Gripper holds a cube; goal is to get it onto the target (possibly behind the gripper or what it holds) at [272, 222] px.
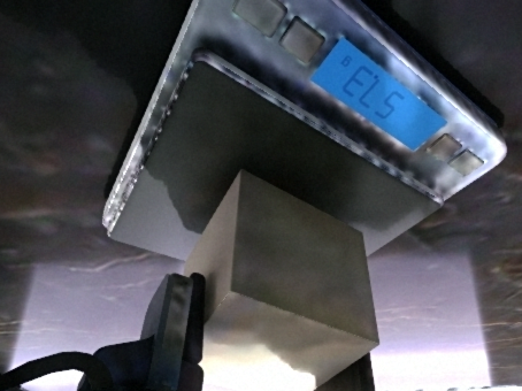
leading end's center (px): (272, 247)
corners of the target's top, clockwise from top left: (194, 49), (449, 205), (306, 298), (105, 238)
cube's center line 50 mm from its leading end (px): (270, 360)
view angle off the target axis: 53°
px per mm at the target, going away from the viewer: 1.6
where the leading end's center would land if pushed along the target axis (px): (272, 222)
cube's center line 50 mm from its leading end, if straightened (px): (271, 372)

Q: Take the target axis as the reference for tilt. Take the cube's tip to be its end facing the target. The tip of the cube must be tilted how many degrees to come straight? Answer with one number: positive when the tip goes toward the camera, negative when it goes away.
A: +12°

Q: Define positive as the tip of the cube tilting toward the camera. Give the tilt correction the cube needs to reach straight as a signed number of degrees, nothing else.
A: 12

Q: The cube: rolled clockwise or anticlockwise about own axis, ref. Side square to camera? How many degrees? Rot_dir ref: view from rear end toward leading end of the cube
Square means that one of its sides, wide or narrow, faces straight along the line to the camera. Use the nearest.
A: clockwise, 28°
